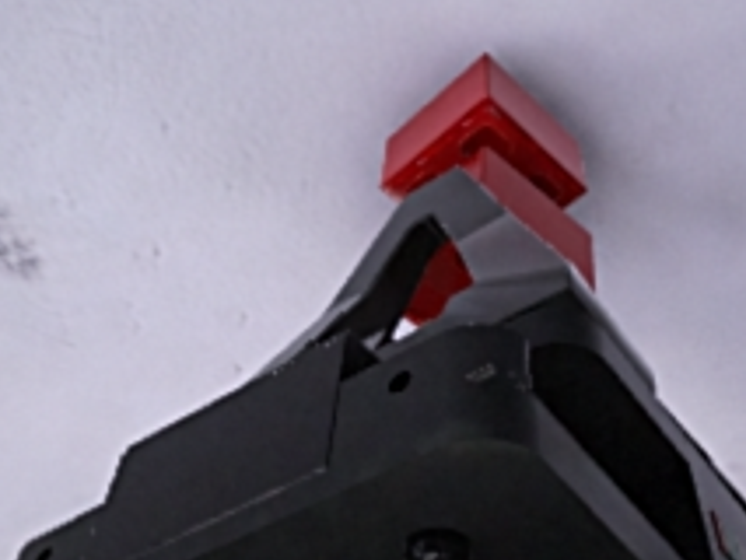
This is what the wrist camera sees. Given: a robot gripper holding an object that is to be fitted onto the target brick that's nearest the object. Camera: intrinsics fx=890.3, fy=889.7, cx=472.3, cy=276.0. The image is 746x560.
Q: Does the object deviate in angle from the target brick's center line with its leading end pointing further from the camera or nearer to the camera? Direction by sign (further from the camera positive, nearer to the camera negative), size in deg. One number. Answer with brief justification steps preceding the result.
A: If it were straight, the object would be seen about 36° from end-on
It's seen about 39° from end-on
Its back end leans 39 - 36 = 3° further from the camera, so its leading end points nearer to the camera
Answer: -3
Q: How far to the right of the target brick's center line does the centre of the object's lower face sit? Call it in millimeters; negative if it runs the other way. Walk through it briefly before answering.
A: Leading end at (487, 234), target brick at (484, 194)
Gap along the axis ≈ 4.6 mm
Pushed straight on, it lands at (487, 221)
Its miss has a component of 2.1 px to the right
Scale that way ≈ 4.8 px/mm
Offset = 2.1 / 4.8 = 0.4 mm
Answer: 0.4
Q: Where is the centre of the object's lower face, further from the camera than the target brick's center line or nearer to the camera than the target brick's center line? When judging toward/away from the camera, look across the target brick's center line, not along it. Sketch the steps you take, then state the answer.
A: Leading end at (487, 234), target brick at (484, 194)
Gap along the axis ≈ 4.6 mm
Pushed straight on, it lands at (487, 221)
Its miss has a component of 26.7 px further from the camera
Scale that way ≈ 3.96 px/mm
Offset = 26.7 / 3.96 = 6.7 mm
Answer: further
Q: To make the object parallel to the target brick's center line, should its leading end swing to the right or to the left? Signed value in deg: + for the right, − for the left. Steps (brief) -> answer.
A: Leading end at (487, 234)
10 mm back along its center line: (485, 265)
If it were straight, that would be at (488, 264)
The difference has a component of 3.4 px to the left
At about 5.05 px/mm, that's 3.4 / 5.05 = 0.7 mm
Its back end leans asin(0.7 / 10) = 4° that way, so its leading end points to the right
Answer: -4
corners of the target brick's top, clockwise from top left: (386, 193), (487, 106), (581, 196), (481, 271)
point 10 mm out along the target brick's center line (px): (484, 223)
